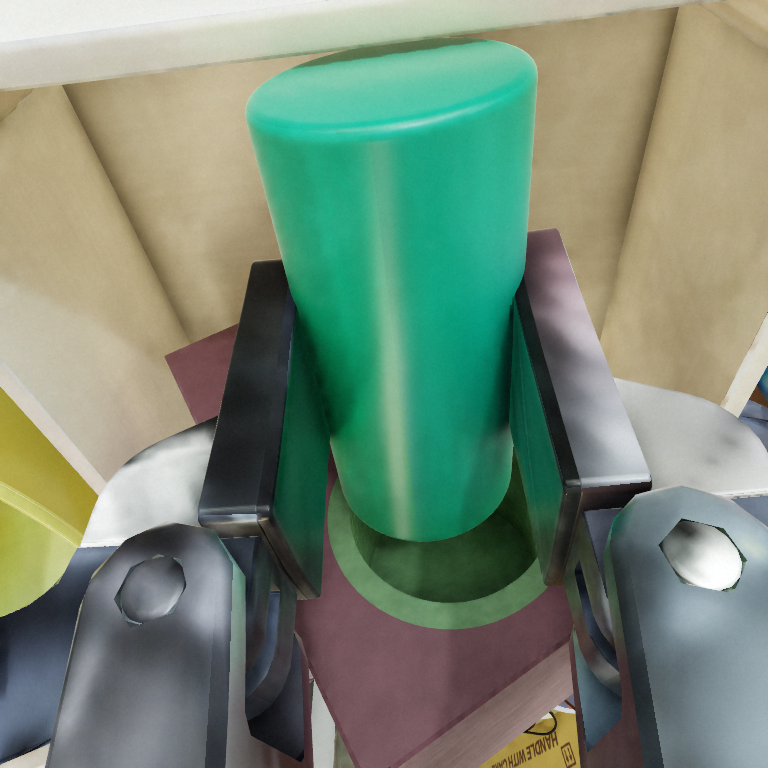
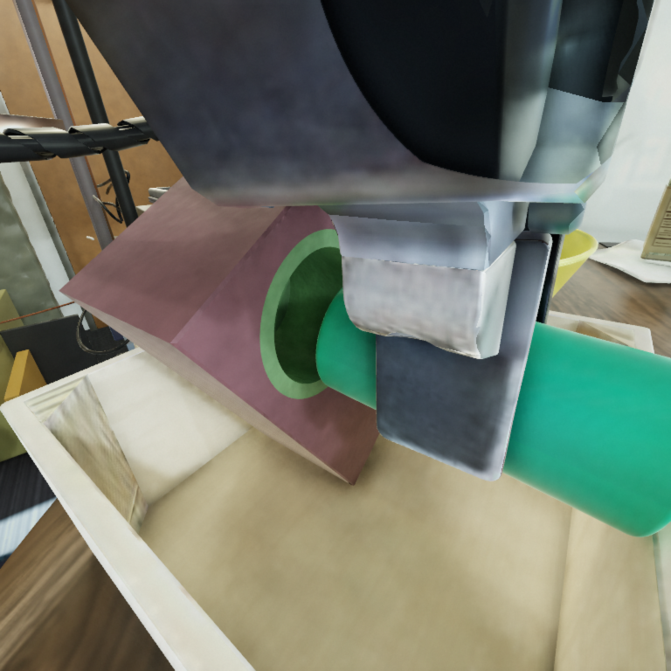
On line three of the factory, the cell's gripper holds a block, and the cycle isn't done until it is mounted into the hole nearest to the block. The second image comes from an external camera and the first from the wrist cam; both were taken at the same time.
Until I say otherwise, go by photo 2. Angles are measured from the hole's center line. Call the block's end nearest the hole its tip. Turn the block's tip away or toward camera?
away
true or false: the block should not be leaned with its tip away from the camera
false
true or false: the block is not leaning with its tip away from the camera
true
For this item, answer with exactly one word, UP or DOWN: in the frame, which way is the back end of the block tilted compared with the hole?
DOWN
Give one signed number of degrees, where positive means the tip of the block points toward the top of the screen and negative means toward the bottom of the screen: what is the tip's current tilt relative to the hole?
3
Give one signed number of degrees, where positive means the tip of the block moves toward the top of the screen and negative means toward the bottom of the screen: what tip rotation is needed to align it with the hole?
-3
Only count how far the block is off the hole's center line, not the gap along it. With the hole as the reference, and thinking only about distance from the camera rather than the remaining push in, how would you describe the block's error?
Further from the camera than the target
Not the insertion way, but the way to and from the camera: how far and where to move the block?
5.0 mm closer to the camera
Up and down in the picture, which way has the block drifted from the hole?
Down
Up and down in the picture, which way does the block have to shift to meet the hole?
Up
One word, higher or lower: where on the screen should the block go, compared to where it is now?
higher
